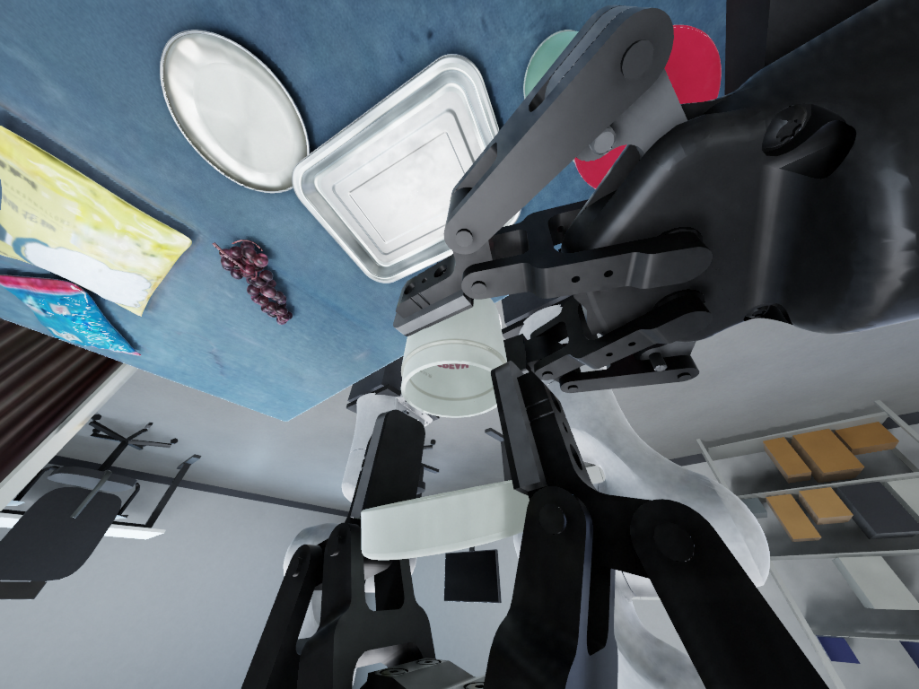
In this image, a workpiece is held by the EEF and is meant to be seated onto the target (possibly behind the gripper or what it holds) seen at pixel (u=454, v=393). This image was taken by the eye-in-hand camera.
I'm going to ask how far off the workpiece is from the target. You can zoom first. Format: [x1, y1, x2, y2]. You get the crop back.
[290, 280, 620, 610]
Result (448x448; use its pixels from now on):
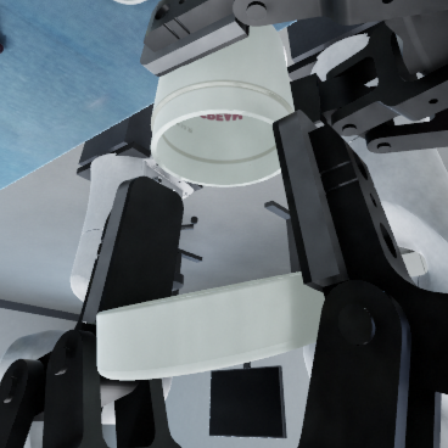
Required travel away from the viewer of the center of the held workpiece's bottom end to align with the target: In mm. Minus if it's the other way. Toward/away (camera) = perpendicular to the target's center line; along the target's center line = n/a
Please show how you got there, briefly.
Leading end at (221, 287), target at (223, 154)
Gap along the axis ≈ 39.8 mm
Pushed straight on, it lands at (223, 140)
Its miss has a component of 14.4 px toward the viewer
Scale that way ≈ 1.78 px/mm
Offset = 14.4 / 1.78 = 8.1 mm
So: 8.1
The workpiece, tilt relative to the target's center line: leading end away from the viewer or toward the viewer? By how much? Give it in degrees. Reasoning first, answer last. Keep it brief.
If it were straight, the workpiece would be seen about 77° from end-on
It's seen about 91° from end-on
Its tail end leans 91 - 77 = 14° away from the viewer, so its leading end points toward the viewer
So: 14° toward
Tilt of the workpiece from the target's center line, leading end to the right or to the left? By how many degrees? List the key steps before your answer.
Leading end at (221, 287)
10 mm back along its center line: (228, 339)
If it were straight, that would be at (220, 340)
The difference has a component of 8.5 px to the right
At about 4.72 px/mm, that's 8.5 / 4.72 = 1.8 mm
Its tail end leans asin(1.8 / 10) = 10° that way, so its leading end points to the left
So: 10° left
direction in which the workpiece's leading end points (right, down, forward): [-0.17, -0.88, 0.45]
